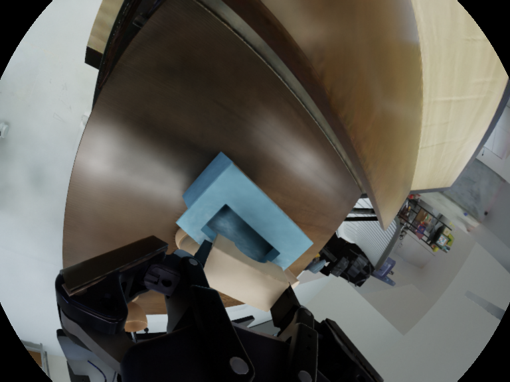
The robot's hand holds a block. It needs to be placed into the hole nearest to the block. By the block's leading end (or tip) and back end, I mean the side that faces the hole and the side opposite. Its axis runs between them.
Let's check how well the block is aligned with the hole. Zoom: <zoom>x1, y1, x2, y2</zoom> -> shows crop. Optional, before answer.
<zoom>150, 160, 330, 340</zoom>
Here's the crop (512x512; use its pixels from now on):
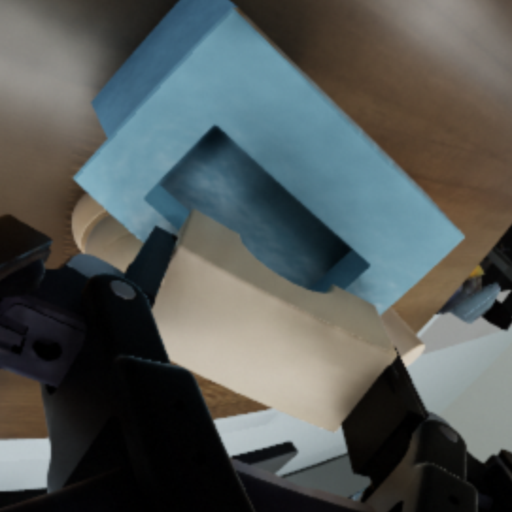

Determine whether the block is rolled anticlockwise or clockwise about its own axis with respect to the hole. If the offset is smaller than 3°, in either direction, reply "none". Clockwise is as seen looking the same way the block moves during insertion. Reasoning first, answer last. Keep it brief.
Across its leading end, its midline runs from [168, 248] to [348, 341]
Matched to the hole, that would run from [182, 230] to [334, 357]
So it's rolled about 13° anticlockwise
Answer: anticlockwise

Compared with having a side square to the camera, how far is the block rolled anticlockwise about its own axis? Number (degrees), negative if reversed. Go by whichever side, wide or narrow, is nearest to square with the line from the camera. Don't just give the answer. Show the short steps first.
Across its leading end, its midline runs from [168, 248] to [348, 341]
Square to the camera, that would run from [156, 297] to [365, 295]
So it's rolled about 31° clockwise
Answer: -31

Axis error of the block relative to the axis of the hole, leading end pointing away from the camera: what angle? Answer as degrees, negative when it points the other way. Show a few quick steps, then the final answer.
Leading end at [261, 299]
20 mm back along its center line: [262, 332]
If it were straight, that would be at [262, 337]
The difference has a component of 4.4 px nearer to the camera
At about 3.12 px/mm, that's 4.4 / 3.12 = 1.4 mm
Its back end leans asin(1.4 / 20) = 4° that way, so its leading end points further from the camera
Answer: 4

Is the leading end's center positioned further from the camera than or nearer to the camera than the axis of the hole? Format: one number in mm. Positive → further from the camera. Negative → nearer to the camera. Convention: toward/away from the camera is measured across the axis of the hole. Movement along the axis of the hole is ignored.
19.2

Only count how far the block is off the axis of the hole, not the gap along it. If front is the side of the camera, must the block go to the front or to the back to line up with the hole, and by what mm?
To the front, 19.2 mm.

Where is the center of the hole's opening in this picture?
[259, 235]

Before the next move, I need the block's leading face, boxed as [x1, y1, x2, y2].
[145, 206, 375, 375]

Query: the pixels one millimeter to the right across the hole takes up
3.6

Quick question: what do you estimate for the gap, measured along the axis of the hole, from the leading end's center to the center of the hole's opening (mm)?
3.4

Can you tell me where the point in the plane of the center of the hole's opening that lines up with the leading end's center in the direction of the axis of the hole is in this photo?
[261, 293]

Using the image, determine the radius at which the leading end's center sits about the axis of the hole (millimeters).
19.2
